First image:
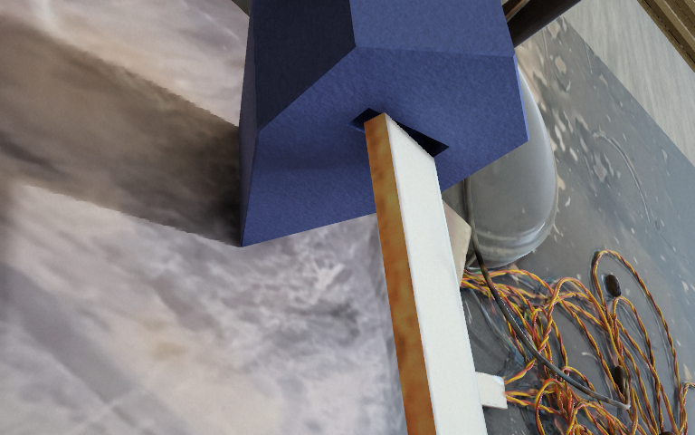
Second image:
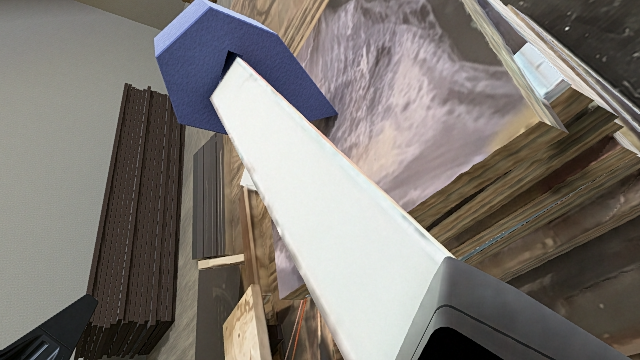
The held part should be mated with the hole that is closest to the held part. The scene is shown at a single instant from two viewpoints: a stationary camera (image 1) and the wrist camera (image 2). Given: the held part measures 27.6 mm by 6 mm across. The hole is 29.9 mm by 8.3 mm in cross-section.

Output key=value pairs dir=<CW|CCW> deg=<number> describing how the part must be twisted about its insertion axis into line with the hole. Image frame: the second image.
dir=CCW deg=17
